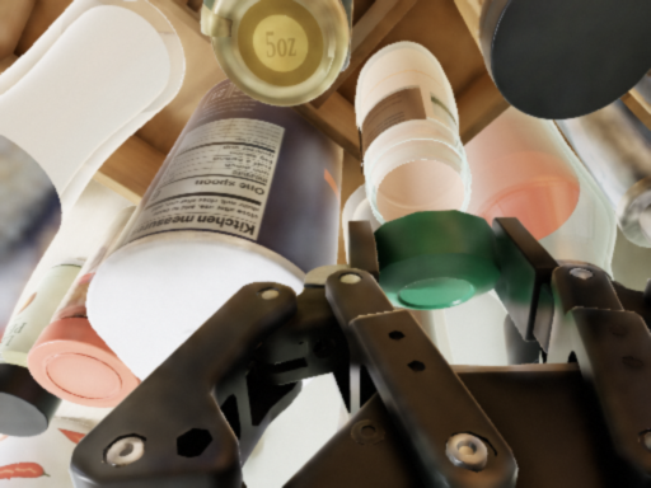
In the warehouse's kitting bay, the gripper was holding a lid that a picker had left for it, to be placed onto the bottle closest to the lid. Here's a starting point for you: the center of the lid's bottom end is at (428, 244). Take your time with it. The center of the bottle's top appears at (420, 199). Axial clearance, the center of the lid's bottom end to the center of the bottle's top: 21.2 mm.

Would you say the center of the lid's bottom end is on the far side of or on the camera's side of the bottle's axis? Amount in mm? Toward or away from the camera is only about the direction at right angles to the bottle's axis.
far side, 3 mm
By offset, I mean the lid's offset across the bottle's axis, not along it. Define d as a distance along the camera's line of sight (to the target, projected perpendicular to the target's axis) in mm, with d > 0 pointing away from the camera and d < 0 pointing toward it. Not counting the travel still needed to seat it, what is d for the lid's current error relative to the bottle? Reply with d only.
3
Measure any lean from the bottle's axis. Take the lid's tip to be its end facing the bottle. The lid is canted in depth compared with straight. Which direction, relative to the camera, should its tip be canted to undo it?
Away from the camera
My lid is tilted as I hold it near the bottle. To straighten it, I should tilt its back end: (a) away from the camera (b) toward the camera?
b
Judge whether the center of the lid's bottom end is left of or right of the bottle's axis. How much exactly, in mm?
0 mm
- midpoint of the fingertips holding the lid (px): (428, 246)
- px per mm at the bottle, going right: 2.9
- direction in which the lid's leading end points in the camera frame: [-0.02, -0.87, 0.49]
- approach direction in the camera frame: [0.05, -0.63, 0.77]
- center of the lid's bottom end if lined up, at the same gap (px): (426, 237)
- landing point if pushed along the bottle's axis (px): (422, 206)
